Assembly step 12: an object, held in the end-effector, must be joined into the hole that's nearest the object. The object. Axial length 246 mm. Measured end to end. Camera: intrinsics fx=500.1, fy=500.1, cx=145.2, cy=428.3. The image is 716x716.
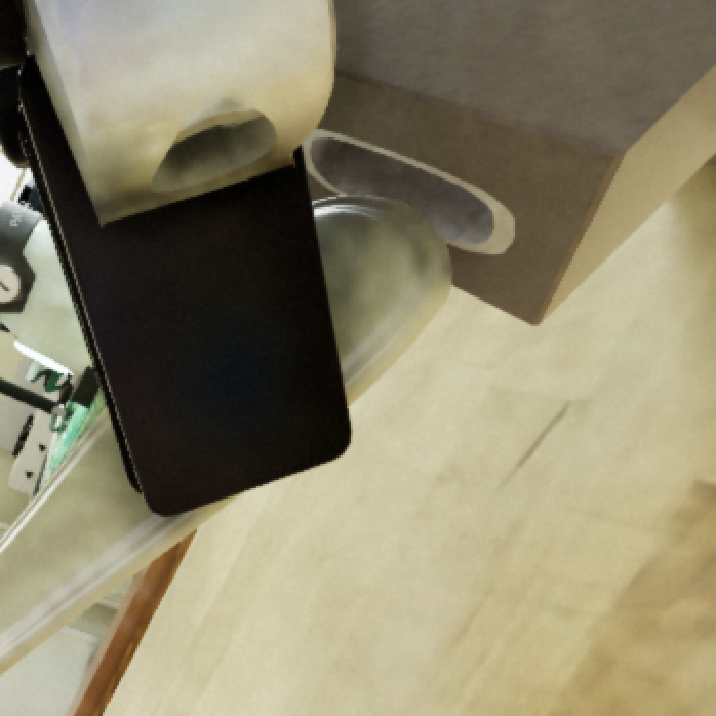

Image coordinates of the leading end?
x=402, y=213

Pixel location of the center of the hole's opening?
x=391, y=188

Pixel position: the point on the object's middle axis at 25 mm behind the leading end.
x=249, y=366

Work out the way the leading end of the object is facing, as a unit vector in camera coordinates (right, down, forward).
[0.70, -0.71, -0.03]

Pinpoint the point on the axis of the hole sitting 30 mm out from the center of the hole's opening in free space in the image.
x=227, y=351

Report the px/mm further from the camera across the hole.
5.1

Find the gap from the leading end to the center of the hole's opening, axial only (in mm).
5.8

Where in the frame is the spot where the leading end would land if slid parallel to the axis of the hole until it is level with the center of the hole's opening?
x=438, y=177

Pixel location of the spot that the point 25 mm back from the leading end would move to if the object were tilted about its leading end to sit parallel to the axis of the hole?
x=248, y=365

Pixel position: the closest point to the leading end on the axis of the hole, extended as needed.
x=359, y=219

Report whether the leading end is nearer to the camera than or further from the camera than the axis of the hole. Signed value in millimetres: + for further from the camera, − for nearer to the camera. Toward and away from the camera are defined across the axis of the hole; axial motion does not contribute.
-7.0

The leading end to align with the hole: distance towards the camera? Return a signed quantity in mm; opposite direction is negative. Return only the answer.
-7.0

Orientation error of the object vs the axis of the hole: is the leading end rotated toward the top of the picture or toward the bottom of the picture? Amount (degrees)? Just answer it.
0°

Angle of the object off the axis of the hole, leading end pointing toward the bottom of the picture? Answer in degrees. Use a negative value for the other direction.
0

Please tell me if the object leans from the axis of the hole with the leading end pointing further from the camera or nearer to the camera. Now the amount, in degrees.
0°

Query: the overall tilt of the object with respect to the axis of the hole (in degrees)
1
